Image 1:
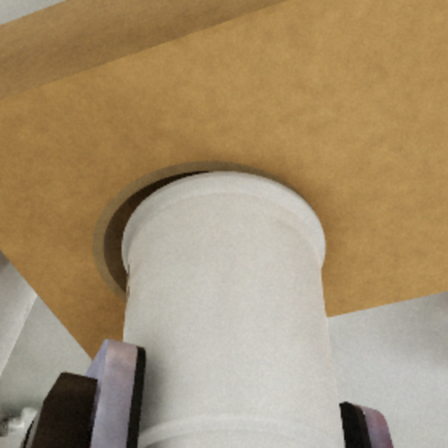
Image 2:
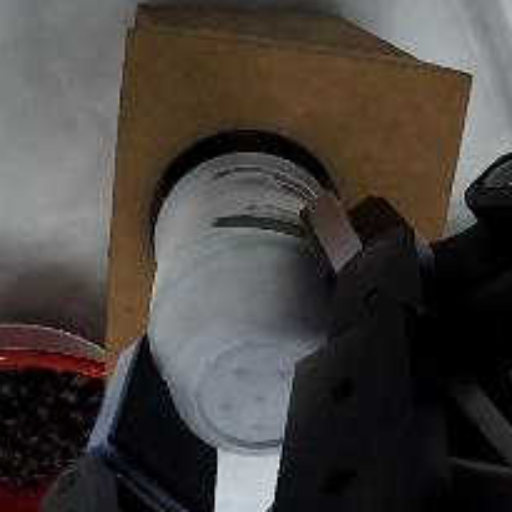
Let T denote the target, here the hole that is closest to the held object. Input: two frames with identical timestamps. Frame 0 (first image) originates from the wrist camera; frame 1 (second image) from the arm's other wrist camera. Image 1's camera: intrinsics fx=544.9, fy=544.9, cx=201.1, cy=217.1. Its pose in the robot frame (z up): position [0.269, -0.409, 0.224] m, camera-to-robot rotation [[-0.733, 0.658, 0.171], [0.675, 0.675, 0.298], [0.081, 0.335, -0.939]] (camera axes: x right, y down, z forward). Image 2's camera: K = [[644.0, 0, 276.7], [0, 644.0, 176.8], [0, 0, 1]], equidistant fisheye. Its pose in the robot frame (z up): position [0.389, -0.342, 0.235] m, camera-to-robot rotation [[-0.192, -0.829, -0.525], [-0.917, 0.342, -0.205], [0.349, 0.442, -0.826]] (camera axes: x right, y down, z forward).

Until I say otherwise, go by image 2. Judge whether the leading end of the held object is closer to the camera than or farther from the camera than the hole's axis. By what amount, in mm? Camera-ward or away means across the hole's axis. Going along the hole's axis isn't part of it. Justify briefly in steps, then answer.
Image 2: leading end at (247, 242), hole at (246, 226)
Image 1: leading end at (222, 250), hole at (207, 254)
Let g be the gap along the axis, d the offset away from image 2's camera, and s the offset to the right in image 2
s ≈ 0.3 mm
In image 2 it looks 4.1 mm out along the axis: 0.32 g + 0.95 d = 4.1
In image 1 it looks -1.0 mm out along the axis: 0.71 g - 0.31 d - 0.63 s = -1.0
Solving: g = 0.6 mm, d = 4.1 mm
Answer: farther, 4.1 mm

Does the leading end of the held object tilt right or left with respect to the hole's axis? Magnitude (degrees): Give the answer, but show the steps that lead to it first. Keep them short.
Leading end at (247, 242)
50 mm back along its center line: (254, 331)
If it were straight, that would be at (252, 337)
The difference has a component of 3.0 px right
At about 5.57 px/mm, that's 3.0 / 5.57 = 0.5 mm
Its rear end leans asin(0.5 / 50) = 1° that way, so its leading end points left
Answer: left, 1°

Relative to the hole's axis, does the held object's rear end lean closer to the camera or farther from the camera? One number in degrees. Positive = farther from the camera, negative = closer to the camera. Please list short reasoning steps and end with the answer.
If it were straight, the held object would be seen about 20° from end-on
It's seen about 19° from end-on
Its rear end leans 20 - 19 = 1° closer to the camera, so its leading end points farther from the camera
Answer: -1
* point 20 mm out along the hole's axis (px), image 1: (210, 322)
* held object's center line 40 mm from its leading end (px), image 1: (227, 407)
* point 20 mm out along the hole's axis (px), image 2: (247, 255)
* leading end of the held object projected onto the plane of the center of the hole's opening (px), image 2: (247, 241)
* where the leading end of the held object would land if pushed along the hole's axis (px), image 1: (222, 248)

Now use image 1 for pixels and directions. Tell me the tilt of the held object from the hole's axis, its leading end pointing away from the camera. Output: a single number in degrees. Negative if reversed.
0
